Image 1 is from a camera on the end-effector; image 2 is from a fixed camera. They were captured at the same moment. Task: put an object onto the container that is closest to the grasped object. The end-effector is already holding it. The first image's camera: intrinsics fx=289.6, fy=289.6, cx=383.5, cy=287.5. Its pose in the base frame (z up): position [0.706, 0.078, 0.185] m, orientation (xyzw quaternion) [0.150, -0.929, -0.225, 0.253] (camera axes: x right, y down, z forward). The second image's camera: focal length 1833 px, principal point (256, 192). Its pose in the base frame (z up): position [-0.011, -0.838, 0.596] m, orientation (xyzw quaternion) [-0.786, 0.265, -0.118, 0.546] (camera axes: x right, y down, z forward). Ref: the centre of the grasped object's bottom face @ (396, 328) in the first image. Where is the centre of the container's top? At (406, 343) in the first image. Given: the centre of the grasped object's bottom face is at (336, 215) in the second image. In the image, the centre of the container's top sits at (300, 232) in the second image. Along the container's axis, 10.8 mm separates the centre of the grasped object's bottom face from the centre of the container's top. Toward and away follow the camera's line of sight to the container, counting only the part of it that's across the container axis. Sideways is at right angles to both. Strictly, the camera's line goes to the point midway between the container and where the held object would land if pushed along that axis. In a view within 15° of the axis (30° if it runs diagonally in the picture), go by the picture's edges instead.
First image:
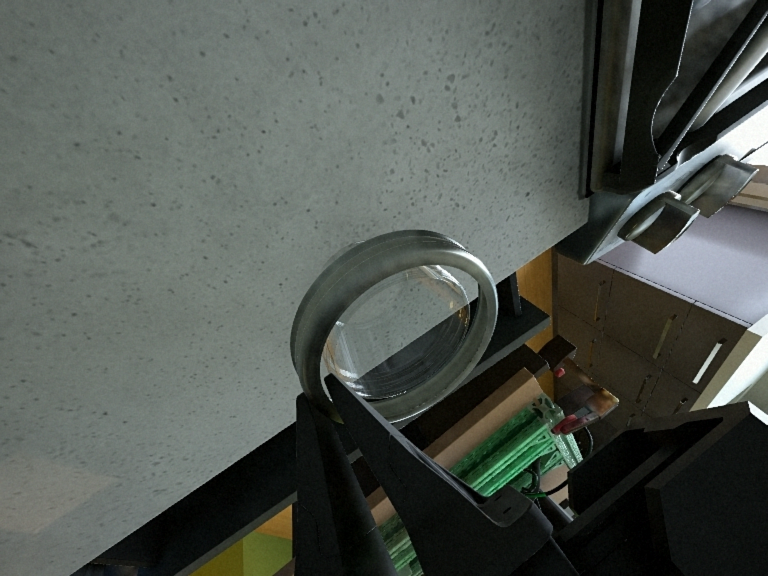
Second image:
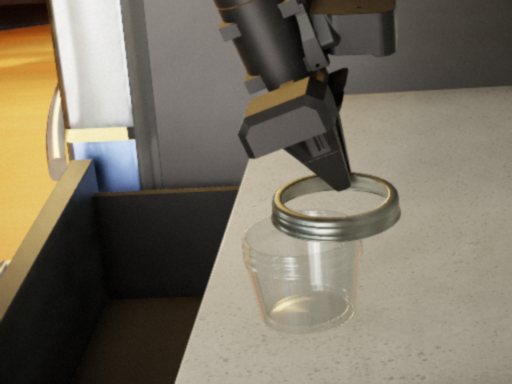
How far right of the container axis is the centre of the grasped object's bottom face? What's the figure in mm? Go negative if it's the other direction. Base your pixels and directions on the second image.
25.4

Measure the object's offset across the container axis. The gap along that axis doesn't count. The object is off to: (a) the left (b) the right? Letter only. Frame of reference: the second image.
b

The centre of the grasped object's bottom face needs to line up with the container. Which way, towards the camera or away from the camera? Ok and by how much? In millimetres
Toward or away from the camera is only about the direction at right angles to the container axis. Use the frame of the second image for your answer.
2.1 mm away

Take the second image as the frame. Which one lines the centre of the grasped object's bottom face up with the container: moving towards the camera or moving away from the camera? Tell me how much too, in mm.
2.1 mm away

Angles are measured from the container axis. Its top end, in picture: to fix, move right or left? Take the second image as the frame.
left

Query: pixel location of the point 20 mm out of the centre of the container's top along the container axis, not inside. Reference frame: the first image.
(425, 370)

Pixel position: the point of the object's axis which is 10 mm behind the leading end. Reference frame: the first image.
(406, 342)

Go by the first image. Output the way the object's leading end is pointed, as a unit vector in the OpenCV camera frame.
[-0.40, -0.46, 0.79]

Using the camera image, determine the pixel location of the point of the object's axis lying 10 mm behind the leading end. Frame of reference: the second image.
(335, 202)

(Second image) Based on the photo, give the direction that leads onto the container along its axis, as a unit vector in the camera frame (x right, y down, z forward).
[0.10, 0.92, 0.38]

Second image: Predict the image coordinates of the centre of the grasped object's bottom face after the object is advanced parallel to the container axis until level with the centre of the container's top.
(337, 229)

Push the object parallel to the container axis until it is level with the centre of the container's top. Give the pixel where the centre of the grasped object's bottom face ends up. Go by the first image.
(386, 314)
